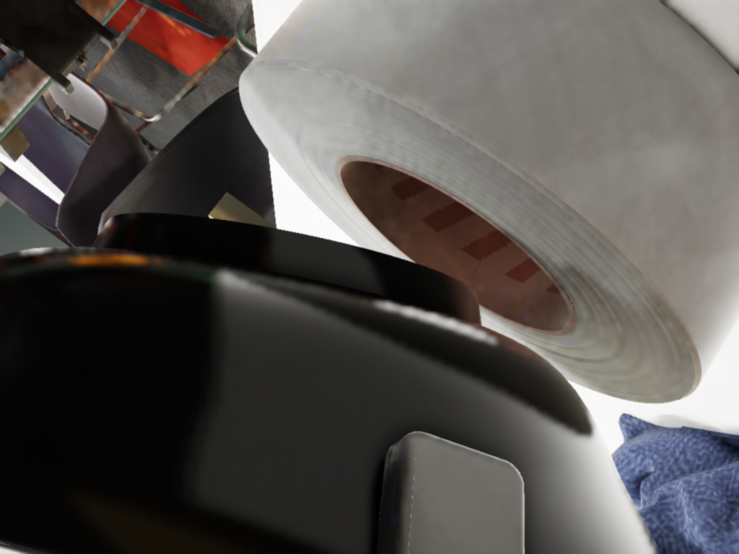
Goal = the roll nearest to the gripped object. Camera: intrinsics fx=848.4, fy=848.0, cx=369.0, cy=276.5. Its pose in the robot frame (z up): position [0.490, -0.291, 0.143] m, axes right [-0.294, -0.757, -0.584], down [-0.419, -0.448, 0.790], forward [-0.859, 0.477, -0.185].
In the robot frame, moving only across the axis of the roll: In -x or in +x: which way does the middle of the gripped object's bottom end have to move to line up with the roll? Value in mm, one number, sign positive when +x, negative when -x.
-23
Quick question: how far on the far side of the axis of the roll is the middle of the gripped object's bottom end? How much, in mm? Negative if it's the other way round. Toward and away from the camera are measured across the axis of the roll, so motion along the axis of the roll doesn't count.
-9
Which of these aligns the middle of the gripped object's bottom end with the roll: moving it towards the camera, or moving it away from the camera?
away
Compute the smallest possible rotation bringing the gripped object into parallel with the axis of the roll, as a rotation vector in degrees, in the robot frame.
[-21, 13, 0]
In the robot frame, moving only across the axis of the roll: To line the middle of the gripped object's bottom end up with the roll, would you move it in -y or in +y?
-y
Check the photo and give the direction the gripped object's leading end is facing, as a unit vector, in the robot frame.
[0.22, 0.36, -0.90]
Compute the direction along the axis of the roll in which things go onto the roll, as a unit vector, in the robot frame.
[0.00, 0.00, -1.00]
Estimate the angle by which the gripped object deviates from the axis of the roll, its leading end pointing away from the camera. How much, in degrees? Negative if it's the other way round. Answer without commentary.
-1.0
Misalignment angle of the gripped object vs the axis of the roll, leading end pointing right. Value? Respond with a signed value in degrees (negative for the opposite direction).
-25.2
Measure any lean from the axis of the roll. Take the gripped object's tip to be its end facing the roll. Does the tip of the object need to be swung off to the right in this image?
Yes.
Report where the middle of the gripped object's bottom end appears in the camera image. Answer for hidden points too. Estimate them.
(294, 264)
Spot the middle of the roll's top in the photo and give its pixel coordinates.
(448, 249)
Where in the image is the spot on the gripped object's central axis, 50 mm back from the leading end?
(254, 456)
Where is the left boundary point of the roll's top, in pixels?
(236, 91)
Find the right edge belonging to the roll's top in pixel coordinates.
(660, 406)
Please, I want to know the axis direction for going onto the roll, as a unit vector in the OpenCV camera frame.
[0.58, -0.79, 0.19]
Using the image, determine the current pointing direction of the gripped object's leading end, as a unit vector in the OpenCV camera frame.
[0.19, -0.97, 0.15]
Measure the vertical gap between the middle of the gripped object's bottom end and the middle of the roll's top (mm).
30 mm
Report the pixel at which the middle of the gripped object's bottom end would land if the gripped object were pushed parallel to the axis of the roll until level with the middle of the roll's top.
(362, 175)
